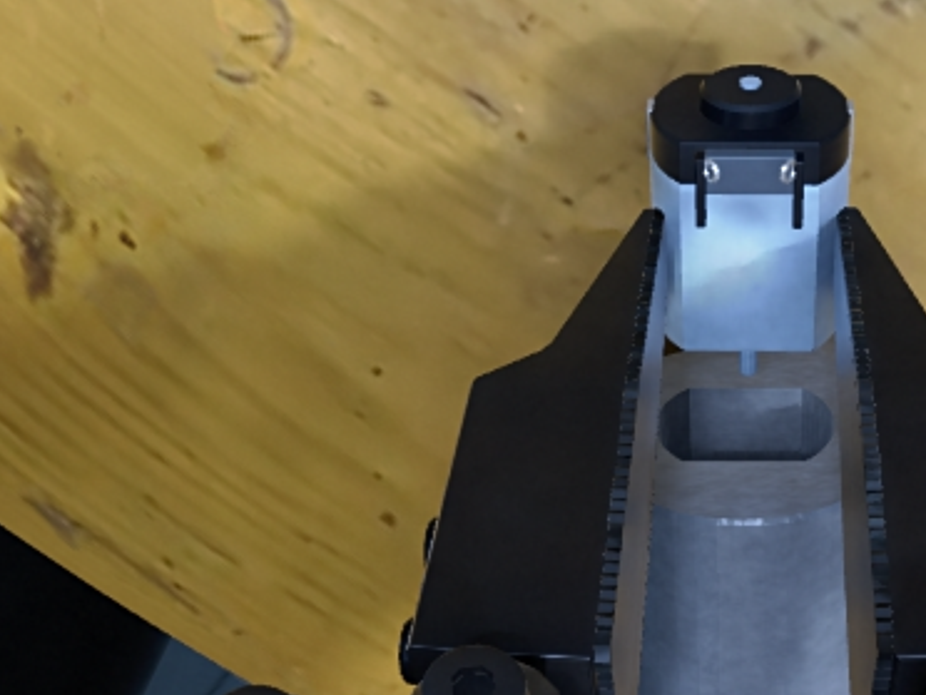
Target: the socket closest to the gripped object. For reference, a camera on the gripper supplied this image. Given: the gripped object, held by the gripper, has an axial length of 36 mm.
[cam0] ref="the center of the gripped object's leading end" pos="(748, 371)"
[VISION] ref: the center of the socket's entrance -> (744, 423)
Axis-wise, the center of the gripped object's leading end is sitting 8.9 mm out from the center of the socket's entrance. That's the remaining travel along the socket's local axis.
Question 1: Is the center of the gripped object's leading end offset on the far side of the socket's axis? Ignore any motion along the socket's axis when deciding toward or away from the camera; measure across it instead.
No
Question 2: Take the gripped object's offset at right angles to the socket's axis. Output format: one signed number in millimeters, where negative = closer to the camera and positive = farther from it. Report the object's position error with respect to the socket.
-3.1
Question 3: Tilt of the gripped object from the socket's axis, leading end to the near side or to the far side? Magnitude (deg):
8 degrees to the far side
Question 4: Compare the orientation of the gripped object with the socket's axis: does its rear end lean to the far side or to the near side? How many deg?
8 degrees to the near side
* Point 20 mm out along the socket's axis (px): (744, 271)
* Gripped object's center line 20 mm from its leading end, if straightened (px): (747, 208)
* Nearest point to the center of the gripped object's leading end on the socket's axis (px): (744, 358)
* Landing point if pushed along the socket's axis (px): (748, 437)
